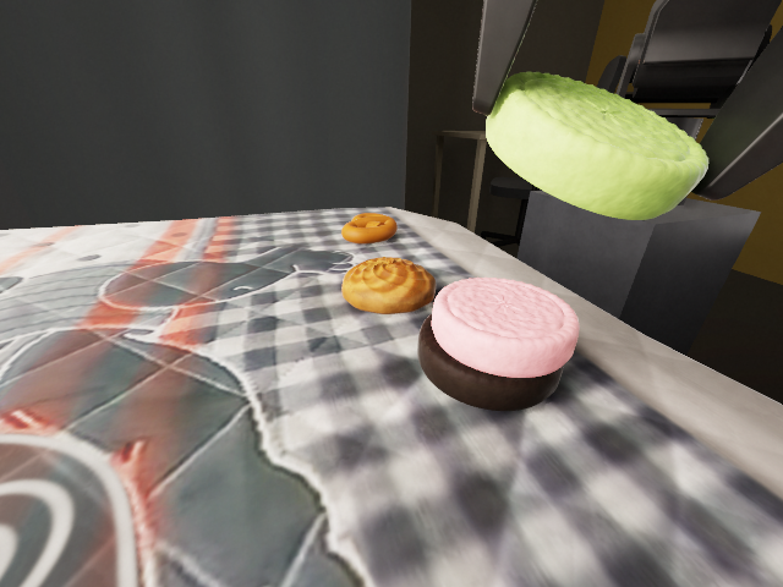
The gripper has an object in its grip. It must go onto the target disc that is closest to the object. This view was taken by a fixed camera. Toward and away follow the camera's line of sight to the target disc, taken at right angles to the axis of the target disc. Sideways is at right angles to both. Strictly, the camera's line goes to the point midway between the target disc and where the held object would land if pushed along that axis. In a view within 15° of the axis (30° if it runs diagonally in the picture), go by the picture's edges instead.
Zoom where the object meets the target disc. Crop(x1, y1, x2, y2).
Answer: crop(360, 30, 770, 440)
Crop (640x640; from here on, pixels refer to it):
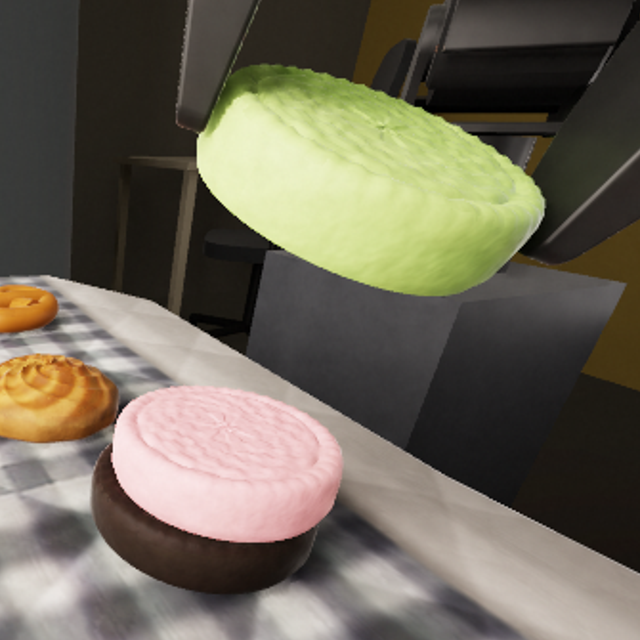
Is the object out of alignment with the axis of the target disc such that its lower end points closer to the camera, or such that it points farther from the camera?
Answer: Farther
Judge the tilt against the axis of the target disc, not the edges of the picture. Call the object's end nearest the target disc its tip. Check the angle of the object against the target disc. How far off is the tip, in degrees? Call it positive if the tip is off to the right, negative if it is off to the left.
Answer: -19°
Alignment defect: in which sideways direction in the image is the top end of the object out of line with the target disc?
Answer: Right
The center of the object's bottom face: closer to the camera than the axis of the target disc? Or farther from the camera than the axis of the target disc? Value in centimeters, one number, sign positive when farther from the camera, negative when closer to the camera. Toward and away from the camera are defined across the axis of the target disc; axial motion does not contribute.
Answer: -0.2
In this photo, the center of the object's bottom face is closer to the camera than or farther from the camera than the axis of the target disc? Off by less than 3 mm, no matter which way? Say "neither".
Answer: neither
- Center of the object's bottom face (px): [334, 203]
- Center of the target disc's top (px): [225, 426]
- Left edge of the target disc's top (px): [123, 405]
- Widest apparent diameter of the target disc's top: 227 px
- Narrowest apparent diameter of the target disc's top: 99 px
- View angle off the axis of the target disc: 63 degrees
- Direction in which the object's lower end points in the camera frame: [-0.22, 0.64, 0.74]
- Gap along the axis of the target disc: 3.8 cm
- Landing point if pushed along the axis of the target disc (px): [274, 441]
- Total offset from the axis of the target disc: 0.9 cm
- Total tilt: 25 degrees
